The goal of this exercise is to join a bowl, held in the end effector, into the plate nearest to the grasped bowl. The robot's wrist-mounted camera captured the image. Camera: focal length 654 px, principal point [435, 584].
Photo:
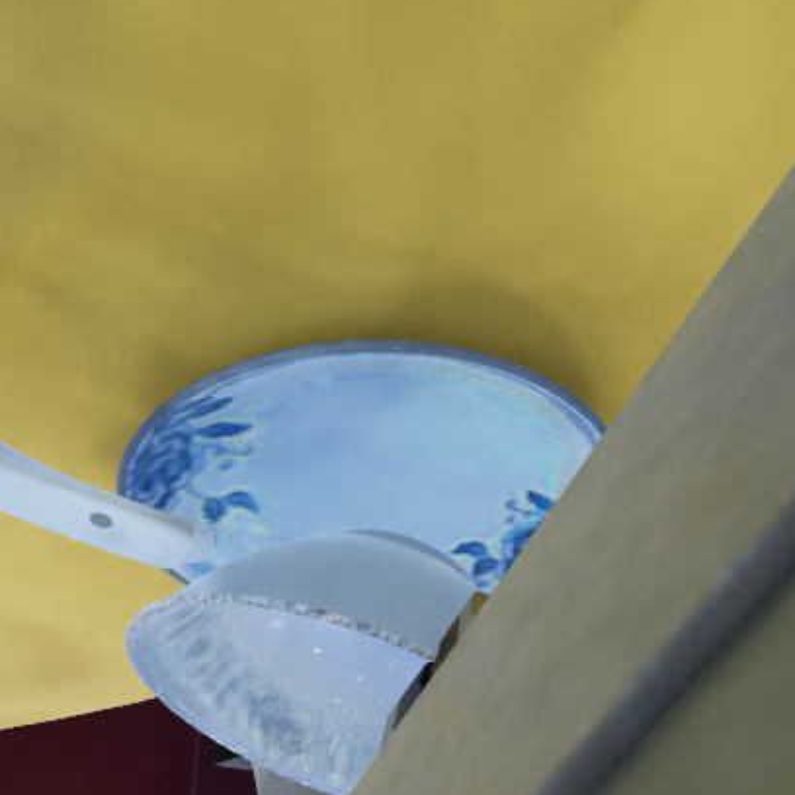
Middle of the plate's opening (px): [379, 533]
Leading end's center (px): [397, 586]
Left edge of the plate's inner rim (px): [138, 540]
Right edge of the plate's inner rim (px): [608, 526]
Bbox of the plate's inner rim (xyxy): [124, 354, 616, 626]
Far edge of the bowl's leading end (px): [394, 629]
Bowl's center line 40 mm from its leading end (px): [350, 706]
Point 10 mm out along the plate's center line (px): [380, 558]
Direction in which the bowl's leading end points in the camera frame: [0.27, -0.78, 0.56]
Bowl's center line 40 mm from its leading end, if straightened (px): [403, 720]
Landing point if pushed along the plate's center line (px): [393, 498]
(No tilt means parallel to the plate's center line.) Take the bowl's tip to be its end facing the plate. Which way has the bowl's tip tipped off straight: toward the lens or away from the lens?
Away from the lens, by 8°.
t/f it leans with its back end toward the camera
true
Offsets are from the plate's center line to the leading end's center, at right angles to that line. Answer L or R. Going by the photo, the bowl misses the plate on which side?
R
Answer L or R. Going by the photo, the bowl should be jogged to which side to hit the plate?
L
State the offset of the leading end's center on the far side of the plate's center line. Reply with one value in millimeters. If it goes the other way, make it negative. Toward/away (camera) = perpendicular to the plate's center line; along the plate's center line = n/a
-20.5
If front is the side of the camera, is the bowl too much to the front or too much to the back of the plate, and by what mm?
Too much to the front, 20.5 mm.
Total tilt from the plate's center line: 21°
